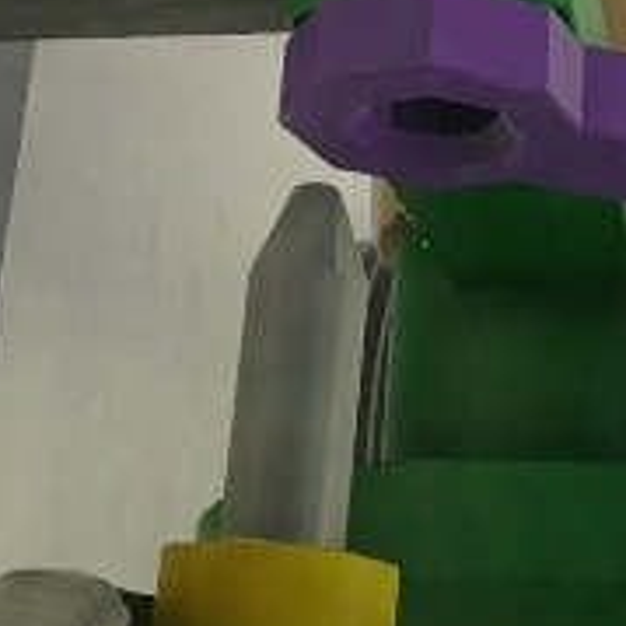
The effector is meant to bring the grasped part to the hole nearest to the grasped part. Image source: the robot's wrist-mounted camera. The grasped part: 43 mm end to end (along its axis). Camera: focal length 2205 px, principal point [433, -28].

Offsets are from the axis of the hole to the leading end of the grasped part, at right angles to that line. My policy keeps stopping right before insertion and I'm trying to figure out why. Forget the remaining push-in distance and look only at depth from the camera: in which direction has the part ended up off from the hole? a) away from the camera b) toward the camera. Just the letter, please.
b
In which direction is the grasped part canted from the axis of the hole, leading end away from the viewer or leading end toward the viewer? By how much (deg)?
toward, 1°
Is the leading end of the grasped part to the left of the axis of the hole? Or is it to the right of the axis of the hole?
left
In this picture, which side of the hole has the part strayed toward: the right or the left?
It has strayed toward the left.
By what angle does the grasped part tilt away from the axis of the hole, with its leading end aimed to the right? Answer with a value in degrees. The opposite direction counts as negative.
1
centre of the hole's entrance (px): [433, 132]
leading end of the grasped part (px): [317, 187]
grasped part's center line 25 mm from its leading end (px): [273, 616]
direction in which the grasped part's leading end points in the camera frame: [0.08, -0.91, 0.42]
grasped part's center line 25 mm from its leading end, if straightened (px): [279, 615]
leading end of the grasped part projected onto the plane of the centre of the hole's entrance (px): [324, 109]
